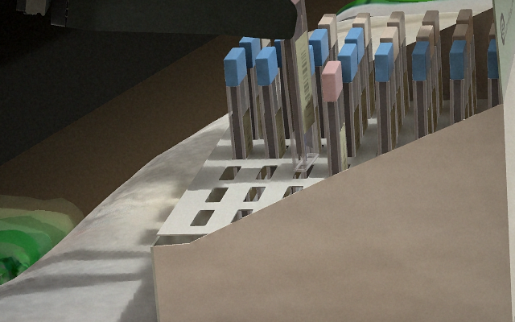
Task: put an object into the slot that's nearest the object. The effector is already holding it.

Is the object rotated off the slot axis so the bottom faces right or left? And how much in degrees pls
right, 1 degree

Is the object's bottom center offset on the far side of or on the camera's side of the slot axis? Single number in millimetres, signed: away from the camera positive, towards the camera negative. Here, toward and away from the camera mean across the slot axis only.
-1.8

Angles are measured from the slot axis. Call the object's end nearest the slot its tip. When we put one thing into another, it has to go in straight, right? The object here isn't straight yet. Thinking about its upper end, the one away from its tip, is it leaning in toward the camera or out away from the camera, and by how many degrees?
In toward the camera, 3 degrees.

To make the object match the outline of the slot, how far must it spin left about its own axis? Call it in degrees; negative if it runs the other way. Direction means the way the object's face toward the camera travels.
-8

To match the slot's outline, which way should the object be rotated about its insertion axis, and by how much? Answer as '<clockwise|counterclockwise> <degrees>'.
counterclockwise 8

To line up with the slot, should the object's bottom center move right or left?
left
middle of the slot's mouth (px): (303, 171)
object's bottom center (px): (306, 163)
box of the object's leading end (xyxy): [292, 155, 320, 172]
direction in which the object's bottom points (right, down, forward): [0.10, 0.94, 0.34]
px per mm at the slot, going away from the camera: 0.8
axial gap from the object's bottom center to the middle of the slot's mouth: 3.6 mm
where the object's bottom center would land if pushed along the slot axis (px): (307, 172)
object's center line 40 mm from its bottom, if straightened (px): (299, 60)
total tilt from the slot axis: 3 degrees
